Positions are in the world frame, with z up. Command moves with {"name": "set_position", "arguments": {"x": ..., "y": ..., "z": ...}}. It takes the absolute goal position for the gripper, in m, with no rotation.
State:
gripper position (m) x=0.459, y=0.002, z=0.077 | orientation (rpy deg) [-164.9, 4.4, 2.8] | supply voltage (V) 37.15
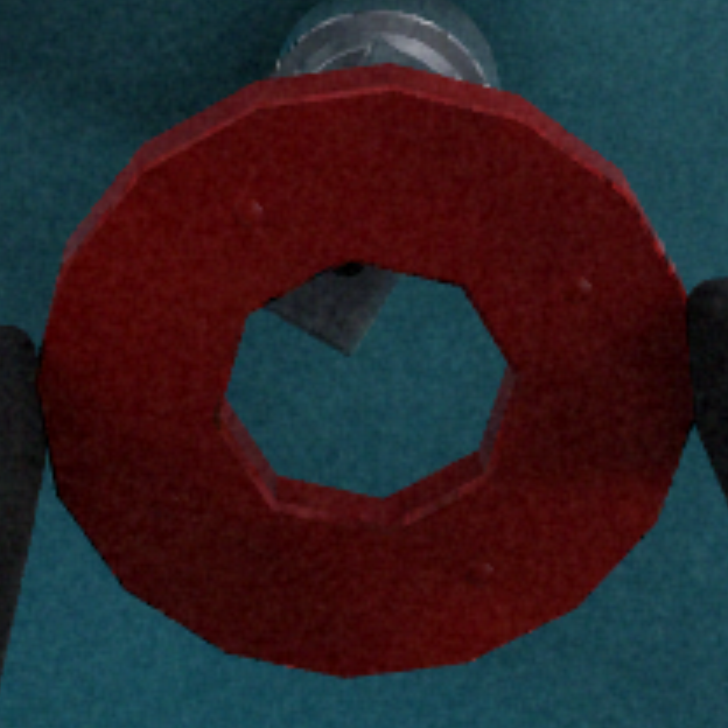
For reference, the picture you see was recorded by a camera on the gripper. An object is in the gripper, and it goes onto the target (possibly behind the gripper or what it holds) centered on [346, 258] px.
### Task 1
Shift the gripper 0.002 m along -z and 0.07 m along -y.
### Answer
{"name": "set_position", "arguments": {"x": 0.459, "y": -0.068, "z": 0.075}}
